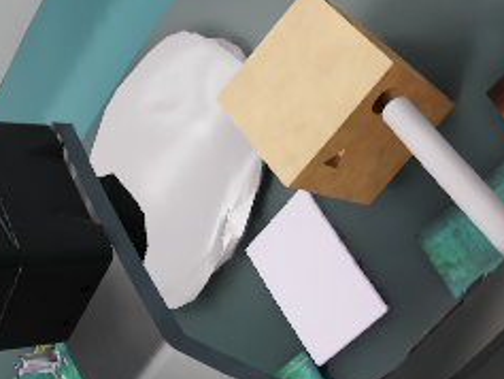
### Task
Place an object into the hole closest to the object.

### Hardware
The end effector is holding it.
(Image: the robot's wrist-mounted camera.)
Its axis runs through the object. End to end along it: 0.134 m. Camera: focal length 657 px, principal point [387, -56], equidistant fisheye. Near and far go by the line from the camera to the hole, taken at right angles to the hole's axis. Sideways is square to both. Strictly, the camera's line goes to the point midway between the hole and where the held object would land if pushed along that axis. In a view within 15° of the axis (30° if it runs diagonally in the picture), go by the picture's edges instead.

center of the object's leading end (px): [394, 107]
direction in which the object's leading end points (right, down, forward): [-0.56, -0.51, 0.64]
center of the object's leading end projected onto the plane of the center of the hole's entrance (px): [377, 91]

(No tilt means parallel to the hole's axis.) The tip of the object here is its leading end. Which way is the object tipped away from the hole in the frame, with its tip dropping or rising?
rising

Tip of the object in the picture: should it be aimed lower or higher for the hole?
lower
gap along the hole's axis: 8 mm
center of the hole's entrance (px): [385, 100]

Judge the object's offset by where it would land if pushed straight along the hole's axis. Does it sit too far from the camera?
No.

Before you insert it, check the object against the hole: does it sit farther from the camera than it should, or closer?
Closer
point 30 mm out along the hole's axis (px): [448, 158]
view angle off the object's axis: 60.5°
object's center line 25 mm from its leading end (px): [443, 162]
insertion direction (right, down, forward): [-0.64, -0.47, 0.60]

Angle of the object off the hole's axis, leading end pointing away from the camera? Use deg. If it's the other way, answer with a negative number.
2.3
